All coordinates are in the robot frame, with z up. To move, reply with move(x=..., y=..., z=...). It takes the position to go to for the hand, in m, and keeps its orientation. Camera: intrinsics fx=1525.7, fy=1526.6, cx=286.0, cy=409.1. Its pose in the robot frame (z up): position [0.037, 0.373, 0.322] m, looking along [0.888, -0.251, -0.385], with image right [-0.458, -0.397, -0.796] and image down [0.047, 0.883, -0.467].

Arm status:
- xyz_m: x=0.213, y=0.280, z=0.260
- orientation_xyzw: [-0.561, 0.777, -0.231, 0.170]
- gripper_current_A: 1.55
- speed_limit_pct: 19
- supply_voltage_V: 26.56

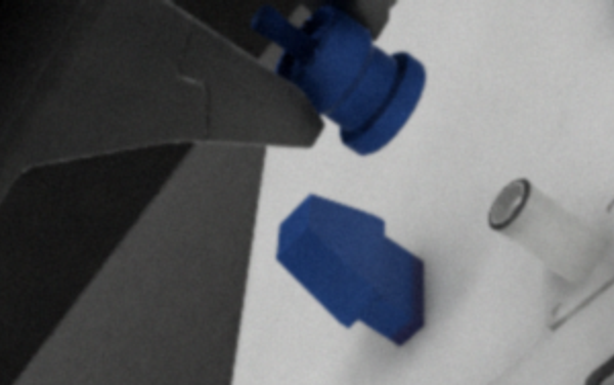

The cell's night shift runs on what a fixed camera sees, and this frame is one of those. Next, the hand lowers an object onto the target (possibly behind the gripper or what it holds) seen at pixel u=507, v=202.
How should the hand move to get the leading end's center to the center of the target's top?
move(x=0.220, y=0.278, z=0.235)
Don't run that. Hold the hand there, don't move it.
move(x=0.213, y=0.280, z=0.260)
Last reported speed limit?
19%
